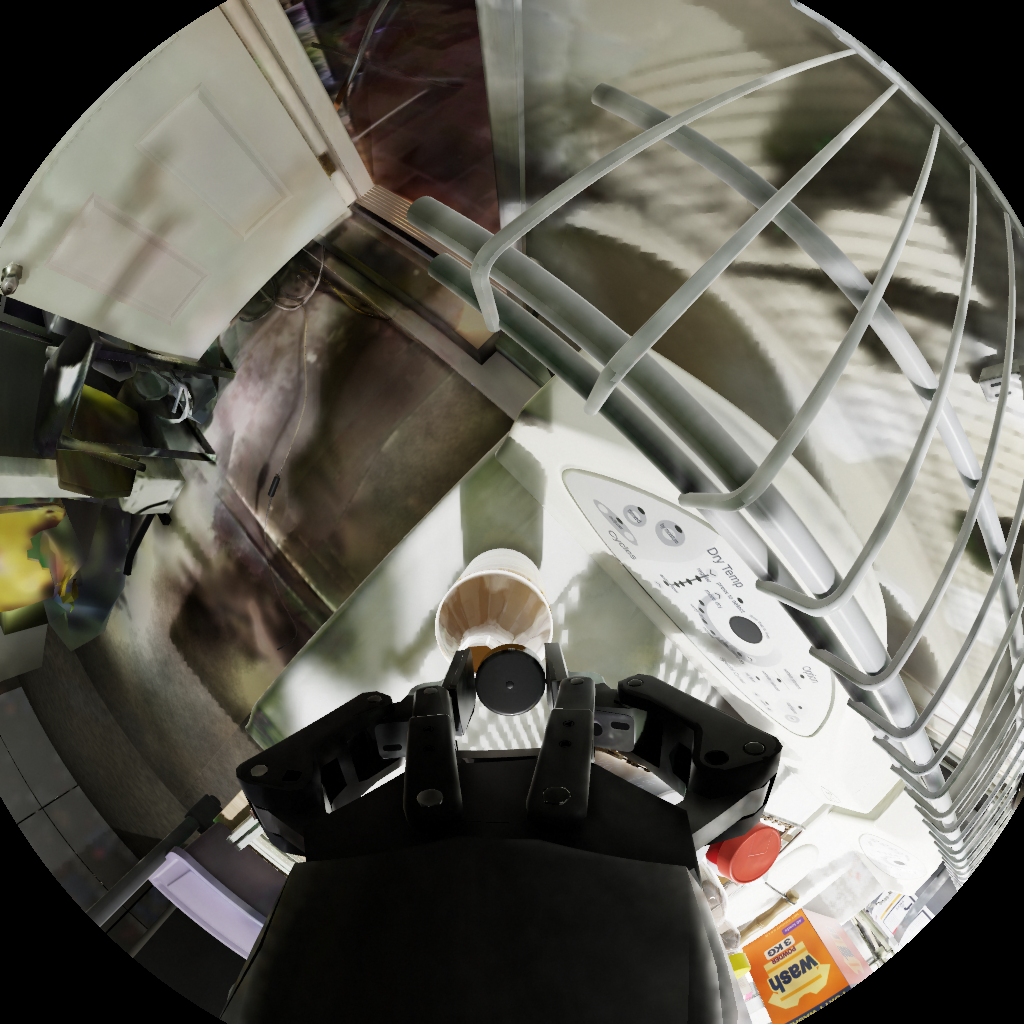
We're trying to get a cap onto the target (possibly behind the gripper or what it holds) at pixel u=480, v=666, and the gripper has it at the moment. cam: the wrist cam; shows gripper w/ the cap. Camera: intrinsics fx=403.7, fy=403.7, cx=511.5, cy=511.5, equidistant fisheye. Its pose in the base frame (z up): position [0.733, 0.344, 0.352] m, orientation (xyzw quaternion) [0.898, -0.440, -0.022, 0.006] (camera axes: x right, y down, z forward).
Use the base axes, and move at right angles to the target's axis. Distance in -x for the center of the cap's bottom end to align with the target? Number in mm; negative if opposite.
6.1

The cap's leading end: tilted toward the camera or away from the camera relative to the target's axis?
Away

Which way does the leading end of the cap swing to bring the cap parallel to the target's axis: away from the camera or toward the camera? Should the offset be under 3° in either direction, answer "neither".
Toward

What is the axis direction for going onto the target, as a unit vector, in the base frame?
[0.00, 0.00, -1.00]

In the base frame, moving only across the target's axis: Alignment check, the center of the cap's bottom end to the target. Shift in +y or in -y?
+y

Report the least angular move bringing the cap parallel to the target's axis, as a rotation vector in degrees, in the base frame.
[7, -7, 0]

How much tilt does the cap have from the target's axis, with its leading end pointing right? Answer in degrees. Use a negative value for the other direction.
3

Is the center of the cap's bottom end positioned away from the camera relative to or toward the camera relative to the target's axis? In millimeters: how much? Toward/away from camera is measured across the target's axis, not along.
0.5 mm away

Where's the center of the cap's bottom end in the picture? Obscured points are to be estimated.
[511, 676]

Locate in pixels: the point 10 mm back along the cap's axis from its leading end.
[509, 682]

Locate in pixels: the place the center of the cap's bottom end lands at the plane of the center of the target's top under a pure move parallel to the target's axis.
[511, 673]

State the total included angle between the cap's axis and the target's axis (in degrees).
10
